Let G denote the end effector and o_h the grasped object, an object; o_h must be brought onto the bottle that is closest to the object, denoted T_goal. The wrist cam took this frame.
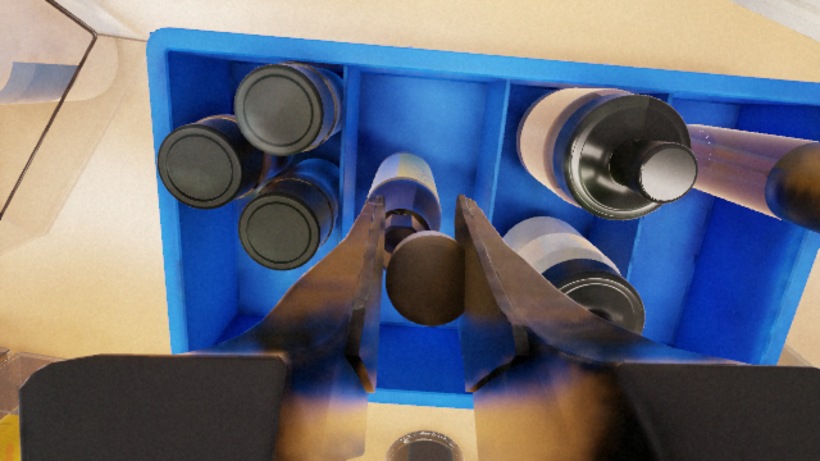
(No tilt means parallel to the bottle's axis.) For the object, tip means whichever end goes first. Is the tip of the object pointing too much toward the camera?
No

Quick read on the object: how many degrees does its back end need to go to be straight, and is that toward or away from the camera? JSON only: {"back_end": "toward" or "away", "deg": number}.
{"back_end": "away", "deg": 13}

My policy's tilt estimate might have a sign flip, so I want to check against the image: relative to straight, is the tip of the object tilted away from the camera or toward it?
The tip is tilted away from the camera.

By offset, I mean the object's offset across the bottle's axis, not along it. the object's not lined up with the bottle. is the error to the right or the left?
to the right

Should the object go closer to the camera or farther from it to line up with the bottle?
Farther
